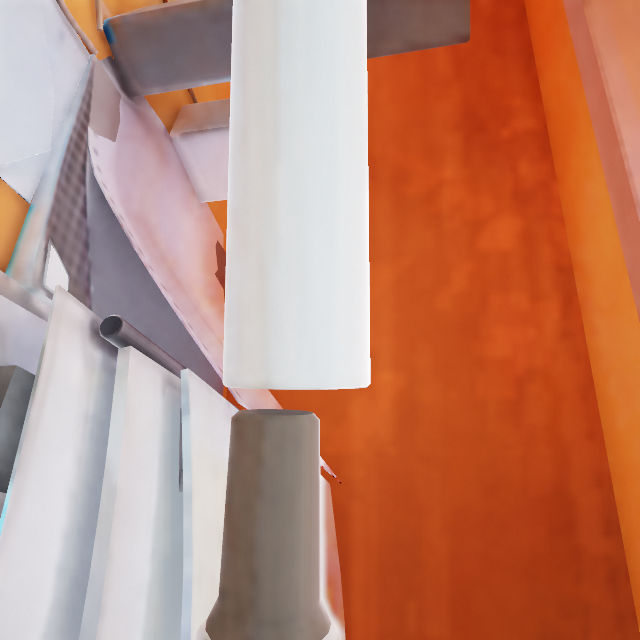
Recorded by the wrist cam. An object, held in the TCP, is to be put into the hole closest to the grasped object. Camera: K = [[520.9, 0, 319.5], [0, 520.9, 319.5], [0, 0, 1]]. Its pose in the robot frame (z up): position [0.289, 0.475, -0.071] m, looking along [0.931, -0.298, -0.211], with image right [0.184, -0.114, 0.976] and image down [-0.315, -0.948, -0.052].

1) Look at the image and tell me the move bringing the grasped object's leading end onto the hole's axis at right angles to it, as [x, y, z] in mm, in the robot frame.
[4.6, -2.0, 0.7]

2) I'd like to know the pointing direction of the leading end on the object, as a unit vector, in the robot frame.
[0.41, 0.91, 0.06]

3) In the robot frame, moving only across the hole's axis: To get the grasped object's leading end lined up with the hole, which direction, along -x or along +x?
+x

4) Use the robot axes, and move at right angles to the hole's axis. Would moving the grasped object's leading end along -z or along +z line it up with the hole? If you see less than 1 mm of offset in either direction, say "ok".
ok

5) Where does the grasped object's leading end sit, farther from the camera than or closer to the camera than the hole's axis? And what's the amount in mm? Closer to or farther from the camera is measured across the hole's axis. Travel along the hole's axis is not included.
Unclear from this view: probably between 12.0 mm closer and 1.0 mm closer. I'd look again from closer, or from another side.

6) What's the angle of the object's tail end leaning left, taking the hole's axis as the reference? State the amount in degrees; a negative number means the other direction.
2

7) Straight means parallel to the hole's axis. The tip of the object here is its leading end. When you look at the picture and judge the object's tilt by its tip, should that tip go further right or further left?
The tip should go further left.

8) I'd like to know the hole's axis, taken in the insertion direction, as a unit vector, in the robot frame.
[0.39, 0.92, 0.03]

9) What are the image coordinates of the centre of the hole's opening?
(297, 385)

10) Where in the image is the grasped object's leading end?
(275, 412)

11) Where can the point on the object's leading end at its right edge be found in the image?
(320, 412)

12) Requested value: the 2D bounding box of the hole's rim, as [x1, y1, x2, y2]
[233, 383, 360, 388]

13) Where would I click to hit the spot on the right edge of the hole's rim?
(360, 384)

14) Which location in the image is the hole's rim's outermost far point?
(295, 383)

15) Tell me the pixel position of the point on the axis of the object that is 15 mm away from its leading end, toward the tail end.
(270, 579)

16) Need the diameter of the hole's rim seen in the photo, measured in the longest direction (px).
127 px

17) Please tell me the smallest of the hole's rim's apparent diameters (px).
5 px

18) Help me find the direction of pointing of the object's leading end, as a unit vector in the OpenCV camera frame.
[0.03, -1.00, 0.09]

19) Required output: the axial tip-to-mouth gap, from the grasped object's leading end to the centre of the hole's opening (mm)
2.3 mm

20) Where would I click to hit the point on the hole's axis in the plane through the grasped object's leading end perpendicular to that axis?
(297, 407)

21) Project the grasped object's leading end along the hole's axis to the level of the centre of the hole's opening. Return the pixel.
(275, 387)

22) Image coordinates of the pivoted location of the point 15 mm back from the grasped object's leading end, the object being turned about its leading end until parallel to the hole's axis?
(275, 578)
